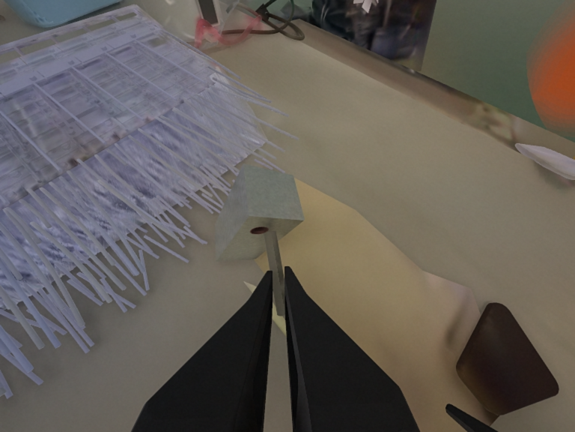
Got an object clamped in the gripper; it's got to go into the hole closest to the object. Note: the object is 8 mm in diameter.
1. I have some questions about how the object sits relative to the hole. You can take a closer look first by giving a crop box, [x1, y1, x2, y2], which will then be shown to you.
[230, 190, 330, 290]
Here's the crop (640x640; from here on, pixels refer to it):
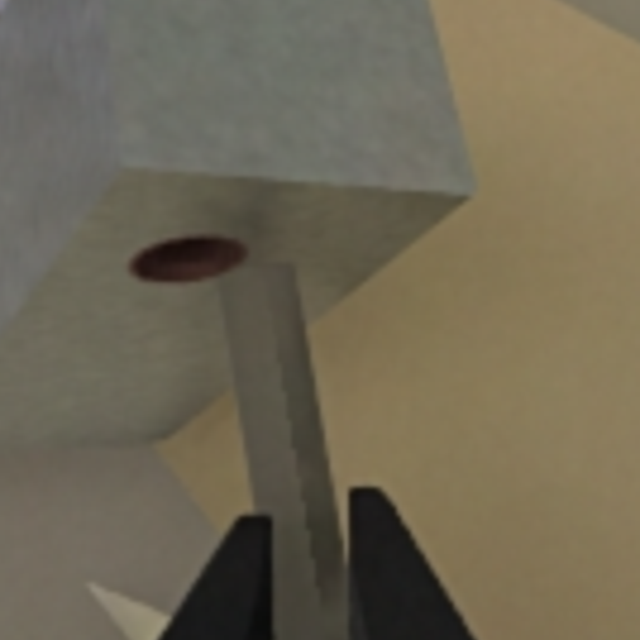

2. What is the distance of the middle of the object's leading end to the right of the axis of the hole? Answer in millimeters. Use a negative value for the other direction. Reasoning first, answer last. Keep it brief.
Leading end at (254, 268), hole at (188, 260)
Gap along the axis ≈ 3.1 mm
Pushed straight in, it lands at (250, 240)
Its miss has a component of 64.6 px right
Scale that way ≈ 9.91 px/mm
Offset = 64.6 / 9.91 = 6.5 mm
Answer: 6.5

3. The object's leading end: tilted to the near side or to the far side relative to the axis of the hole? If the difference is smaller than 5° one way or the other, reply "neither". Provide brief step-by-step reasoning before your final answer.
If it were straight, the object would be seen about 68° from end-on
It's seen about 86° from end-on
Its rear end leans 86 - 68 = 18° to the far side, so its leading end points to the near side
Answer: near side
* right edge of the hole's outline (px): (240, 252)
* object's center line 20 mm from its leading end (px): (289, 470)
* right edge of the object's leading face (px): (294, 261)
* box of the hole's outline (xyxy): [134, 238, 240, 281]
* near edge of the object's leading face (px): (255, 265)
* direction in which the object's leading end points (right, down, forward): [-0.18, -0.97, 0.14]
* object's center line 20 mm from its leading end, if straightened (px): (286, 467)
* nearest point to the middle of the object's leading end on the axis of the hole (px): (191, 288)
